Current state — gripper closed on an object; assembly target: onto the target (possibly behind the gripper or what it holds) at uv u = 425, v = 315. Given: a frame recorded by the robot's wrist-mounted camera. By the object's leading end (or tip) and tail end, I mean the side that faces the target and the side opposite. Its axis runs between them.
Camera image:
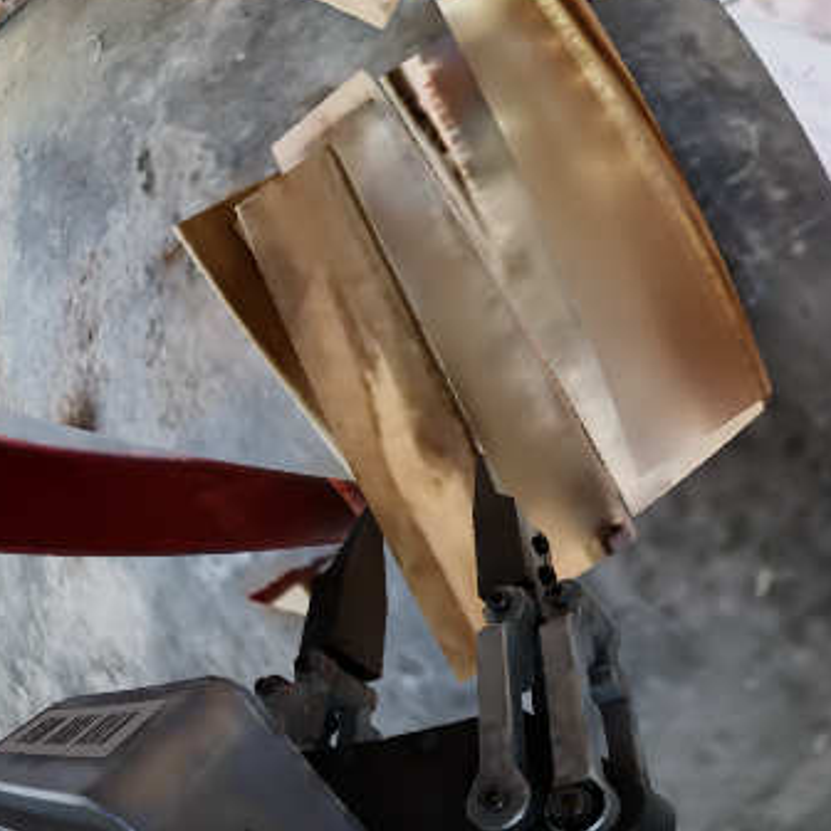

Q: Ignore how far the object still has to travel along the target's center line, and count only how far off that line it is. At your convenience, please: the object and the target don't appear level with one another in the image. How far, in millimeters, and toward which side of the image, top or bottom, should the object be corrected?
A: Toward the top, 31.6 mm
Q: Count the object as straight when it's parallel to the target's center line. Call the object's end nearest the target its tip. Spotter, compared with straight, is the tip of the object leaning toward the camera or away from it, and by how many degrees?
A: Away from the camera, 3.8°
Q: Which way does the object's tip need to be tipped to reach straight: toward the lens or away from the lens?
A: Toward the lens, by 3.8°.
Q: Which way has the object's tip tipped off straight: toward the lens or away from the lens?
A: Away from the lens, by 3.8°.
